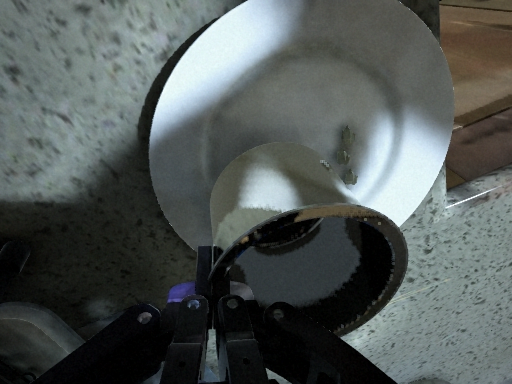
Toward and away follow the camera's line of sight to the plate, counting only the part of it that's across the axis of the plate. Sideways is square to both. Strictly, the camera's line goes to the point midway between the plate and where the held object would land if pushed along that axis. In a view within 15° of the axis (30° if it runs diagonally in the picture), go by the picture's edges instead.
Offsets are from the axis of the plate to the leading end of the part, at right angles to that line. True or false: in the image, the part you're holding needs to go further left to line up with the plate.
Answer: False
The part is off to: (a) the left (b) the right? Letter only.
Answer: a
